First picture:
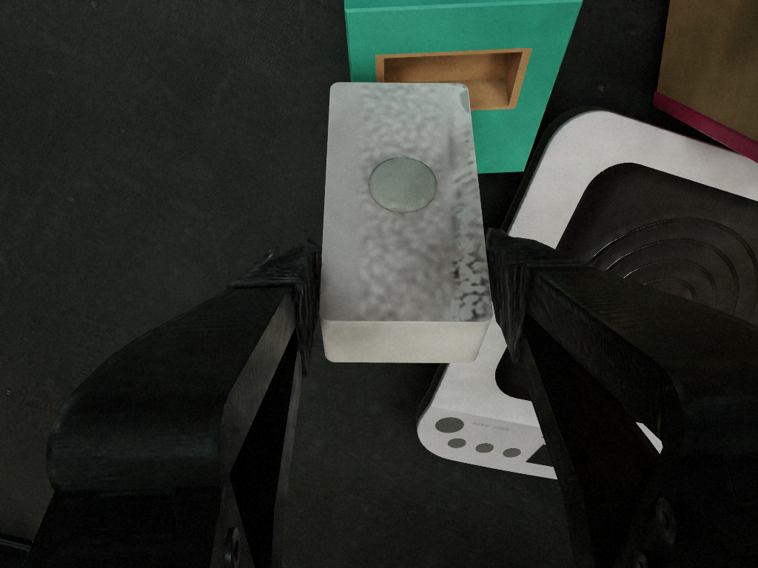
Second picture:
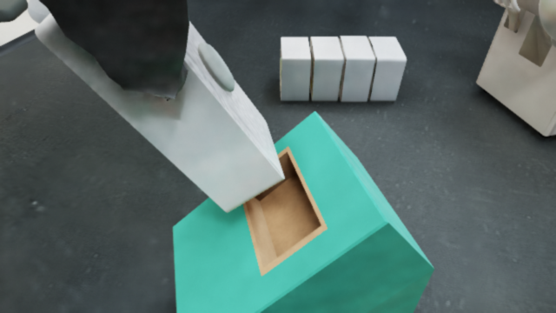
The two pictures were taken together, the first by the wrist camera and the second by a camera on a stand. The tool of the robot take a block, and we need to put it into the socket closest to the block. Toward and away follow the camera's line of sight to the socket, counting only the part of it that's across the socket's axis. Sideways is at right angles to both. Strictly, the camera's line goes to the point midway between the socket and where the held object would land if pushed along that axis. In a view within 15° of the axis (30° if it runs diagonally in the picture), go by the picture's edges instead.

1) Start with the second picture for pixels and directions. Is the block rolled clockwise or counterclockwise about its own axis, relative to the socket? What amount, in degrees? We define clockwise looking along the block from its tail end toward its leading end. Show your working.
Across its leading end, its midline runs from [224, 179] to [275, 148]
Matched to the socket, that would run from [224, 180] to [275, 147]
So it's rolled about 2° clockwise
=> 2° clockwise

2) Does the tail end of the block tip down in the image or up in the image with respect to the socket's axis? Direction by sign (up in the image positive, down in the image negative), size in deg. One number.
8

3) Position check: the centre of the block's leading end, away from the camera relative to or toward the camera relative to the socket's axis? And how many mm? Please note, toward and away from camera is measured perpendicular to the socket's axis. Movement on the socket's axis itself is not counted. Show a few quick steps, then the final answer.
The second picture: leading end at [249, 164], socket at [276, 204]
The first picture: leading end at [397, 112], socket at [449, 83]
Let g be the gap along the axis, d the offset away from the second picture's camera, and s the offset downward in the second picture
s ≈ -5.0 mm
In the second picture it looks 15.7 mm out along the axis: 0.76 g + 0.65 d + 0.02 s = 15.7
In the first picture it looks -15.0 mm across the axis (right is positive): -0.98 d + 0.22 s = -15.0
Solving: g = 8.7 mm, d = 14.2 mm
=> 14.2 mm away

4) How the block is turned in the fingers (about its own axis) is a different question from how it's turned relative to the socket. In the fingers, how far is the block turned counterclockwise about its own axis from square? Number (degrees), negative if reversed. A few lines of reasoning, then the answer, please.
Across its leading end, its midline runs from [224, 179] to [275, 148]
Square in the fingers, that would run from [224, 180] to [275, 148]
So it's rolled about 1° clockwise
=> -1
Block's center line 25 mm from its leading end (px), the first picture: [399, 182]
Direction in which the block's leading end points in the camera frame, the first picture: [0.00, -0.86, 0.50]
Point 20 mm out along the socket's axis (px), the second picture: [235, 173]
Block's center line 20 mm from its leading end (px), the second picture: [214, 125]
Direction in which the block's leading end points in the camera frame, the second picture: [0.50, 0.63, 0.59]
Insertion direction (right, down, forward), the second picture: [0.60, 0.54, 0.59]
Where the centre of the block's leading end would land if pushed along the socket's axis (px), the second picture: [264, 176]
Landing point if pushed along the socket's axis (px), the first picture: [396, 87]
